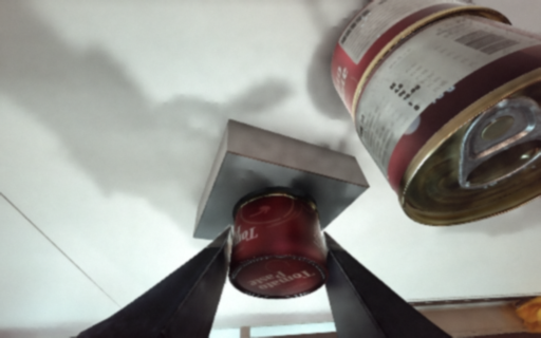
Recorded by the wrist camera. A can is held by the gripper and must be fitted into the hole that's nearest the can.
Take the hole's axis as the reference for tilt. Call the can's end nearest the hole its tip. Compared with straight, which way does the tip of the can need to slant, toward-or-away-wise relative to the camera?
Toward the camera
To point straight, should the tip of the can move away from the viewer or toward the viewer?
toward
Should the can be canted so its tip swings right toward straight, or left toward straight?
Left
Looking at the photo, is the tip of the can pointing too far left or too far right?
It's pointing too far right.
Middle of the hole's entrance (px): (275,213)
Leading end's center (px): (276,219)
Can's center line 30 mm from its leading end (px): (278,264)
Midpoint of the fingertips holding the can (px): (277,232)
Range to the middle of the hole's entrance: 15.6 cm
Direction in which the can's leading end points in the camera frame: [-0.01, -0.65, 0.76]
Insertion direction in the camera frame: [-0.08, -0.72, 0.69]
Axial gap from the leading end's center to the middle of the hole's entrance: 4.6 mm
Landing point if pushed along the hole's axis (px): (275,213)
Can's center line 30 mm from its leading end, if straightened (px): (281,266)
